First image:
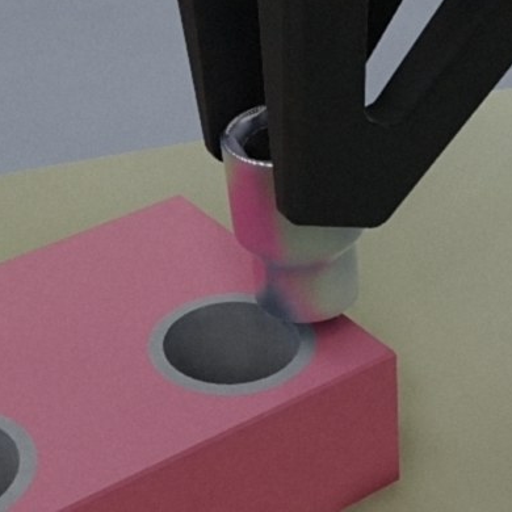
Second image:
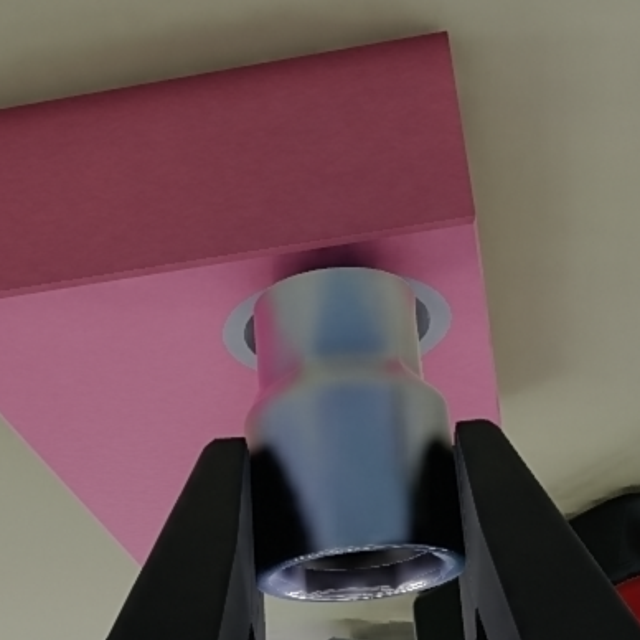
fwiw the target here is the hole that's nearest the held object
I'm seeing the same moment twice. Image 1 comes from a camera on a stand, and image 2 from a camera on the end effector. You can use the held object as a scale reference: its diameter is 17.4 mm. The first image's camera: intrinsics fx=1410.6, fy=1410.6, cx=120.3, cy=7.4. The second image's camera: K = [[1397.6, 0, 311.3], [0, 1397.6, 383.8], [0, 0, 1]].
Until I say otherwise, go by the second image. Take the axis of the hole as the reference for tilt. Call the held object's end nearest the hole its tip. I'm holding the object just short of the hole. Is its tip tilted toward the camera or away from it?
Toward the camera.
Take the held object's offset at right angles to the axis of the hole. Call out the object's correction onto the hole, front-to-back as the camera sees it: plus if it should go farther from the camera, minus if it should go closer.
+11.9 mm
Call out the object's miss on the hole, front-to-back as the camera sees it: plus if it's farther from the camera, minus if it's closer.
-11.9 mm
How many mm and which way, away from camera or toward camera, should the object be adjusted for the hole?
11.9 mm away from the camera.
